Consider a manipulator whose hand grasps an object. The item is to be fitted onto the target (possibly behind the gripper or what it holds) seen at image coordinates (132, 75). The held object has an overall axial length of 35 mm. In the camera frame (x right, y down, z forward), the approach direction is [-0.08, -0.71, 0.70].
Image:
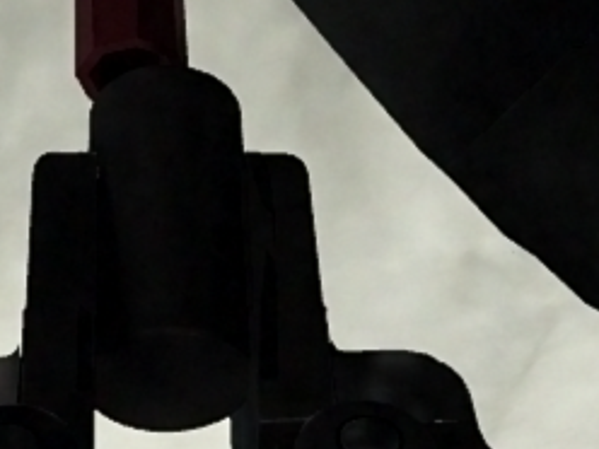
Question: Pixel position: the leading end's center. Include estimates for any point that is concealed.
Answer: (165, 116)

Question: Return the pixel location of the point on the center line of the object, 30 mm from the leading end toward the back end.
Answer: (169, 344)

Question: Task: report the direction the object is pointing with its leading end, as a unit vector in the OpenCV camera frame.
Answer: [-0.06, -0.64, 0.77]

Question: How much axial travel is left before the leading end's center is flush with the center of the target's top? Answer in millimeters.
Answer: 4.4 mm

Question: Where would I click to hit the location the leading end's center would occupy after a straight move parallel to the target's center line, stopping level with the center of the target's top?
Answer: (163, 85)

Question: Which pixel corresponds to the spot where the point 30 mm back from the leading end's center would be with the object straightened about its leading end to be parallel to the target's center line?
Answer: (178, 360)

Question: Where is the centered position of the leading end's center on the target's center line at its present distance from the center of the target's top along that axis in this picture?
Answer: (133, 106)

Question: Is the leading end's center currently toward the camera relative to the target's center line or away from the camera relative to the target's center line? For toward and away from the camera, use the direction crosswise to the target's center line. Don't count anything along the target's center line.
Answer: away

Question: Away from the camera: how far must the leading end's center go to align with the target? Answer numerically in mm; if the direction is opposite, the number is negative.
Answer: -2.1

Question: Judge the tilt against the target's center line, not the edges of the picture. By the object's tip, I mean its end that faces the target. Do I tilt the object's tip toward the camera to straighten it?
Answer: Yes.

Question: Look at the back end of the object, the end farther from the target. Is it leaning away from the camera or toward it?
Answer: Toward it

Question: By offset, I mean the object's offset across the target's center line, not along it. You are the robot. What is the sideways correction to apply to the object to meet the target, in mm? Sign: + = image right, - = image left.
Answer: -3.5 mm

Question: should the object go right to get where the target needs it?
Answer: no
